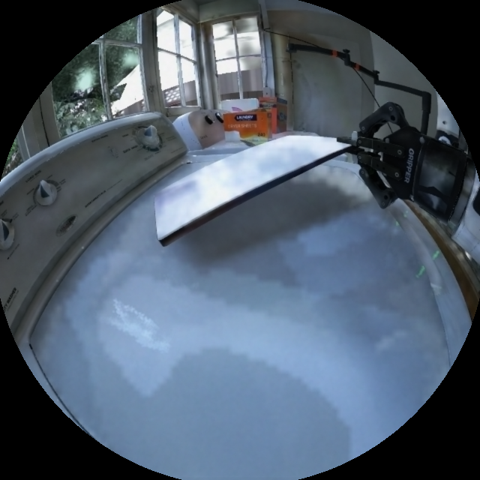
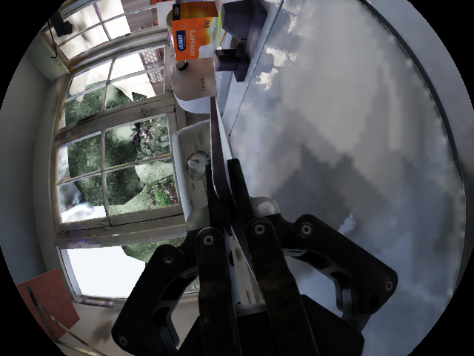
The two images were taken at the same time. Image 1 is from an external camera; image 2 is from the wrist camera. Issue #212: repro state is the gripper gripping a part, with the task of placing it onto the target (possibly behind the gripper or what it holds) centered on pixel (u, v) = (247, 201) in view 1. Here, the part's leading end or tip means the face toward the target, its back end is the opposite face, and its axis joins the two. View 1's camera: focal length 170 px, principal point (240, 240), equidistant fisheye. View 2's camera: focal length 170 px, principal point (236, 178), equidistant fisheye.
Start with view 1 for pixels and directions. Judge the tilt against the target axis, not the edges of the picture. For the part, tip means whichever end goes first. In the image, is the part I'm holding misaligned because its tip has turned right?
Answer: Yes
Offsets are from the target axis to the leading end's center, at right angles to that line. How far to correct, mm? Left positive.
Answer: 14.1 mm
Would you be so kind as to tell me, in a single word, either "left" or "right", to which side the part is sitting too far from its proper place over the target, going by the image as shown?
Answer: right
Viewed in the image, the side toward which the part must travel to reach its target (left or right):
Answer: Left
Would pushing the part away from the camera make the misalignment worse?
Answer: Yes
